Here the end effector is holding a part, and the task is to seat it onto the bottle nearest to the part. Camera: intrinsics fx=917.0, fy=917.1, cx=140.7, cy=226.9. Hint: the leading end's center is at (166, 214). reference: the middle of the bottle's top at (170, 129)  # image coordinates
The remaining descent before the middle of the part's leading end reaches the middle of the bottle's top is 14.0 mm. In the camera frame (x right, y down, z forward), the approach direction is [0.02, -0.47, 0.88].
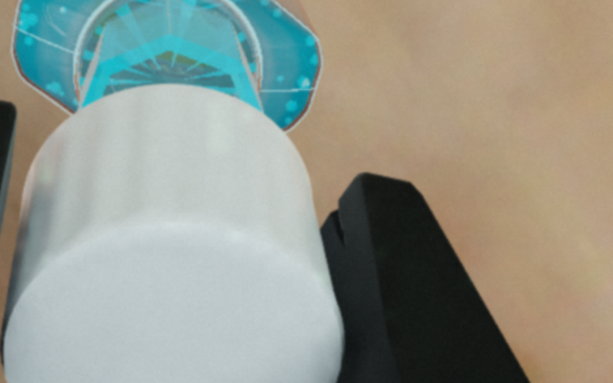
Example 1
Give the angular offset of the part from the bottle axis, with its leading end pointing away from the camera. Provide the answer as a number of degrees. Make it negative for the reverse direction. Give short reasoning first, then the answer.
Leading end at (166, 214)
10 mm back along its center line: (169, 288)
If it were straight, that would be at (168, 278)
The difference has a component of 10.3 px farther from the camera
At about 12.07 px/mm, that's 10.3 / 12.07 = 0.9 mm
Its tail end leans asin(0.9 / 10) = 5° that way, so its leading end points closer to the camera
So: -5
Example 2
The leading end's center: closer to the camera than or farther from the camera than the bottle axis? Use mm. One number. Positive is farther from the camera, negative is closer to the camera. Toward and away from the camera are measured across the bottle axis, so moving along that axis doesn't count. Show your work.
Leading end at (166, 214), bottle at (170, 129)
Gap along the axis ≈ 14.0 mm
Pushed straight on, it lands at (165, 145)
Its miss has a component of 16.4 px farther from the camera
Scale that way ≈ 9.97 px/mm
Offset = 16.4 / 9.97 = 1.6 mm
So: 1.6
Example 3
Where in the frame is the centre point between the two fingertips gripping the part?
(182, 191)
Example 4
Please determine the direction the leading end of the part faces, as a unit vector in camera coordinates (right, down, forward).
[0.01, -0.54, 0.84]
